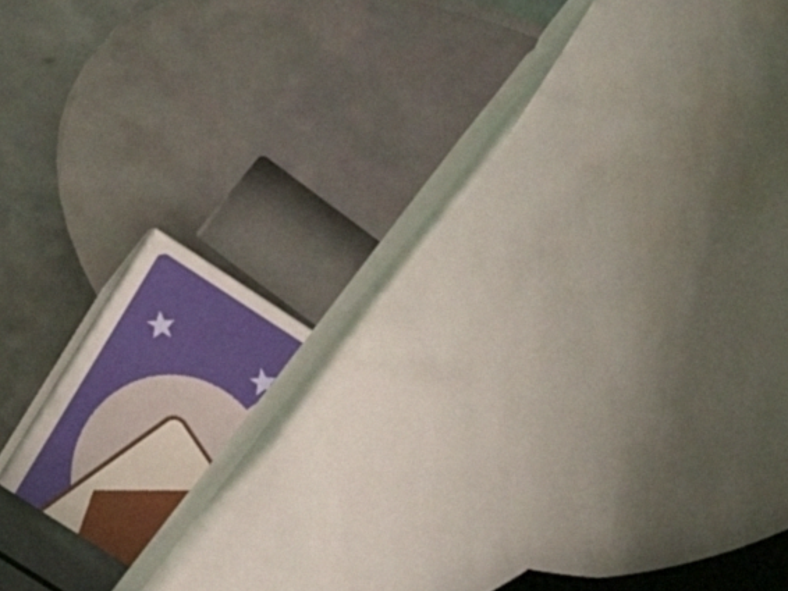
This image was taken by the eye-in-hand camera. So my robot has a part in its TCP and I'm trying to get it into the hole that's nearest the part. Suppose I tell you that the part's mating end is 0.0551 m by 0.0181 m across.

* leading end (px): (337, 390)
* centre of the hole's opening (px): (442, 357)
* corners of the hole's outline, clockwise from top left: (261, 153), (717, 494), (605, 541), (194, 234)
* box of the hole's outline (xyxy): [194, 153, 717, 541]
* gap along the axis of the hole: 3.3 mm
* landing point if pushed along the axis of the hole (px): (350, 368)
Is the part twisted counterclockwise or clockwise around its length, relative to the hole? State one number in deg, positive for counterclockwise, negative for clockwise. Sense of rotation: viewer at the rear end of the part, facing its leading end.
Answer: 0
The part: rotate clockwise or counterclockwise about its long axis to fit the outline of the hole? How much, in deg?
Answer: 0°
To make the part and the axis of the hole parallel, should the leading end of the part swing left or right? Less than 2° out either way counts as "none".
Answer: right
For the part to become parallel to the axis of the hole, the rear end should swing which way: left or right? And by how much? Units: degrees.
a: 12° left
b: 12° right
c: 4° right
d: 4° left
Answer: d
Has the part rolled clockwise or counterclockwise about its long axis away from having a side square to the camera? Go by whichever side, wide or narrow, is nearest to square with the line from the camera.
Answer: clockwise
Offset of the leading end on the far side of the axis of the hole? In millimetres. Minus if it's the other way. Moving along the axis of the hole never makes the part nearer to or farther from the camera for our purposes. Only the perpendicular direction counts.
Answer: +11.1
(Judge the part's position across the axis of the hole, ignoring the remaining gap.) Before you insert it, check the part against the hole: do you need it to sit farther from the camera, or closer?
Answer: Closer
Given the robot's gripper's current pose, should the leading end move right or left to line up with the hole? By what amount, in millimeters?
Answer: right, 7.8 mm
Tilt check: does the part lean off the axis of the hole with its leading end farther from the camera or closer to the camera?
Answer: closer
